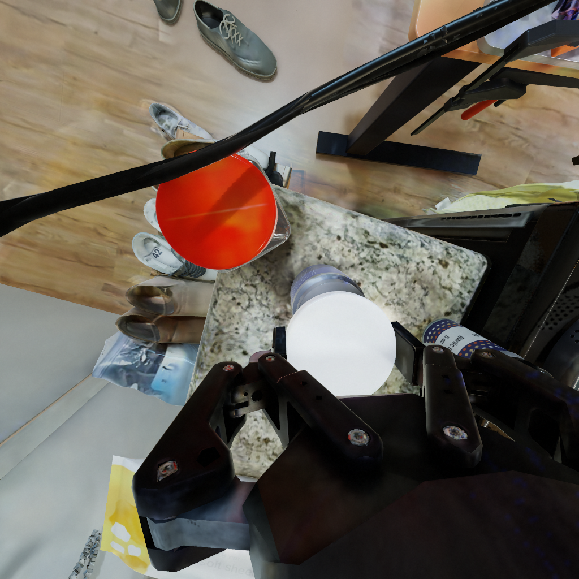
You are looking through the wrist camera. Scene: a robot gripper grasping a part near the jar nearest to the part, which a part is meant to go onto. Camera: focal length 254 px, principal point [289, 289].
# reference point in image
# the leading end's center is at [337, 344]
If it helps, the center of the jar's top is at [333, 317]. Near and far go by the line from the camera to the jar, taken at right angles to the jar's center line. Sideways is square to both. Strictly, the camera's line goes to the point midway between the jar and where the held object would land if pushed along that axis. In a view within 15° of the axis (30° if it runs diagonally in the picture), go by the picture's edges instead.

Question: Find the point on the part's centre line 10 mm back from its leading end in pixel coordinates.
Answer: [340, 348]
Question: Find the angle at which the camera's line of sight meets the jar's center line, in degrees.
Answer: 23°
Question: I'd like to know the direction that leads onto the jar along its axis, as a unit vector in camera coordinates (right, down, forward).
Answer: [-0.03, -0.23, 0.97]
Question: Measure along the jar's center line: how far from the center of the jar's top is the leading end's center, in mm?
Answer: 47.0 mm
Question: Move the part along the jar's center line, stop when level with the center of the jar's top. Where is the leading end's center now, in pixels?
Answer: [324, 318]
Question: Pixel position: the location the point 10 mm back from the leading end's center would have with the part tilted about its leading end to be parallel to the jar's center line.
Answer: [341, 352]
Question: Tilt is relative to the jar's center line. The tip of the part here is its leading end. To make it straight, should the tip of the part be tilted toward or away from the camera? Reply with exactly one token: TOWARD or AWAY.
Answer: TOWARD
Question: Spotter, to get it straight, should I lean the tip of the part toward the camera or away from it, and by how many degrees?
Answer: Toward the camera, 10°
